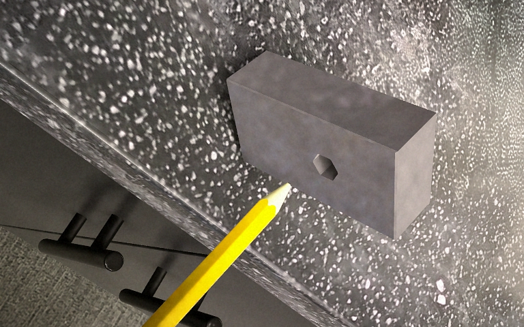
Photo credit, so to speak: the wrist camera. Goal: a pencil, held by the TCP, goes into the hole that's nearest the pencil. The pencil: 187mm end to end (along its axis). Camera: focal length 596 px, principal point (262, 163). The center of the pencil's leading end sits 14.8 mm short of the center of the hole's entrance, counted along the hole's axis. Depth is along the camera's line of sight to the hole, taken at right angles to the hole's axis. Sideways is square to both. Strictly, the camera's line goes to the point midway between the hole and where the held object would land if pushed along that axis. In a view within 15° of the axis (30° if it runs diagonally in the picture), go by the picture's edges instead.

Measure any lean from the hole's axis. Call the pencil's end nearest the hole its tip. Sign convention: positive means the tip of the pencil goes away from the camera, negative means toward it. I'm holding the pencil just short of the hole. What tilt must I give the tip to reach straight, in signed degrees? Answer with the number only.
8

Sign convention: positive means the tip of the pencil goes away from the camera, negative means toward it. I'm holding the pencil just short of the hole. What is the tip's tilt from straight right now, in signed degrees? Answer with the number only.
-8

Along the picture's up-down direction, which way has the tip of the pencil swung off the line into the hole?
Upward

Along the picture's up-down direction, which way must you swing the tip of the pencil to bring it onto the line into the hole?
Downward
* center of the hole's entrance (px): (325, 167)
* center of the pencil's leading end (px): (289, 184)
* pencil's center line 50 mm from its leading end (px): (182, 300)
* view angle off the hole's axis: 57 degrees
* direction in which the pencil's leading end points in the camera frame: [0.64, -0.67, 0.37]
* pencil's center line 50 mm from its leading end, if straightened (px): (175, 287)
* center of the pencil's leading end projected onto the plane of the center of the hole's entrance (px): (317, 158)
